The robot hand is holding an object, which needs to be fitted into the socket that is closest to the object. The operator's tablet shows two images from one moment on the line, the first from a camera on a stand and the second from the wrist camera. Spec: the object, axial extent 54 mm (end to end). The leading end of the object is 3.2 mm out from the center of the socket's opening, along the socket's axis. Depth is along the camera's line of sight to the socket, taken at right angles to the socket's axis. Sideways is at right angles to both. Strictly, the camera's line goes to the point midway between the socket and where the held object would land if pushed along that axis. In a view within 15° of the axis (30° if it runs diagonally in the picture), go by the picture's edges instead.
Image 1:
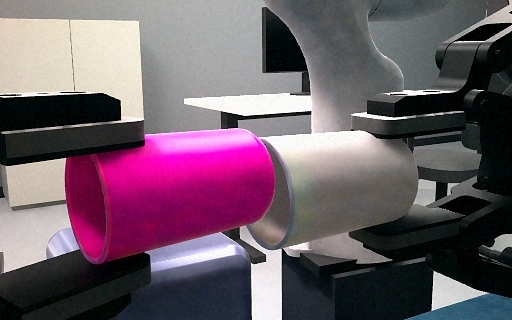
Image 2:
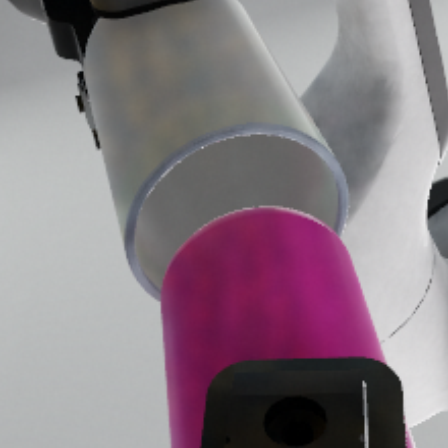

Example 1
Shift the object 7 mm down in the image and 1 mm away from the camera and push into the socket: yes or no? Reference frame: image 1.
No. Swing the object's rear end 7 deg away from the camera, pivoting on its leading end. Then make that move, and slide it straight in.
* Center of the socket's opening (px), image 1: [261, 194]
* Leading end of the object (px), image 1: [251, 174]
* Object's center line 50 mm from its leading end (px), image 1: [95, 200]
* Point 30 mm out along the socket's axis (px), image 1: [172, 208]
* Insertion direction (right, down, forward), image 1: [0.87, -0.11, 0.48]
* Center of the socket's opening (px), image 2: [240, 225]
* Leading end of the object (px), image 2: [253, 270]
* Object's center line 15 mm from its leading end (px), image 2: [272, 340]
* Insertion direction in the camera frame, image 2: [-0.26, -0.47, 0.84]
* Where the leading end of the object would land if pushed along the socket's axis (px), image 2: [247, 257]
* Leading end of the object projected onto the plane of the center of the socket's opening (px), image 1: [260, 173]
